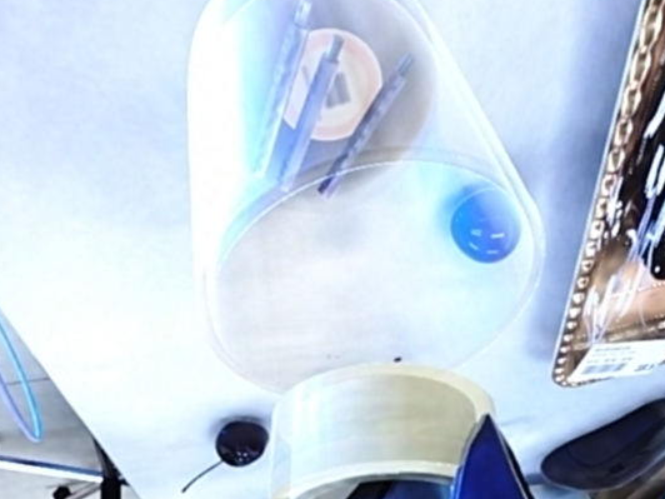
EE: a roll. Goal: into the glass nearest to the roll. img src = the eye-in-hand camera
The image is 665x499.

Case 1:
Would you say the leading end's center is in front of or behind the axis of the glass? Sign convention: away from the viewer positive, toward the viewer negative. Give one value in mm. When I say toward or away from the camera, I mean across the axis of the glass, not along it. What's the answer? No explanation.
-9.0

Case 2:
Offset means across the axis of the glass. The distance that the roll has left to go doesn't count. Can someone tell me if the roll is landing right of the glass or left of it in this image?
It's landing left of it.

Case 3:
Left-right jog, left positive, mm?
-5.3 mm

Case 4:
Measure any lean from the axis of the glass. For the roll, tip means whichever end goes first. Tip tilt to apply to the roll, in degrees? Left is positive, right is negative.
+11°

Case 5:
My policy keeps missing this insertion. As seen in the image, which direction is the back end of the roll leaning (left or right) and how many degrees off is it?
Left, 11 degrees
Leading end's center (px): (385, 422)
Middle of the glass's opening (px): (380, 307)
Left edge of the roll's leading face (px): (278, 433)
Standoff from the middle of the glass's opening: 34.3 mm
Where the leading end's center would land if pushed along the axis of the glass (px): (350, 287)
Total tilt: 11°
